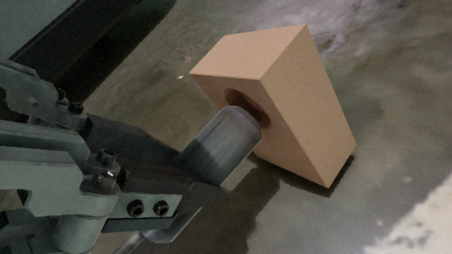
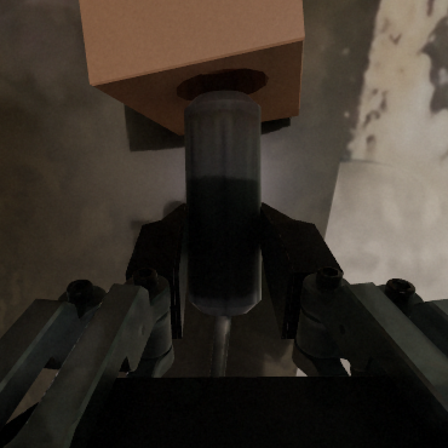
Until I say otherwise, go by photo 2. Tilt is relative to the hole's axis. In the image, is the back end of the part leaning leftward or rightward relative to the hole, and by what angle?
Leftward, 5.9°
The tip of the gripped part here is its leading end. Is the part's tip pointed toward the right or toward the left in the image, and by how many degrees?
Toward the right, 5.9°
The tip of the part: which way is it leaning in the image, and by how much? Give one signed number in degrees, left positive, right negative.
-5.9°
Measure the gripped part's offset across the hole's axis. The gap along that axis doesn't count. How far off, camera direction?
4.9 mm too far from the camera.
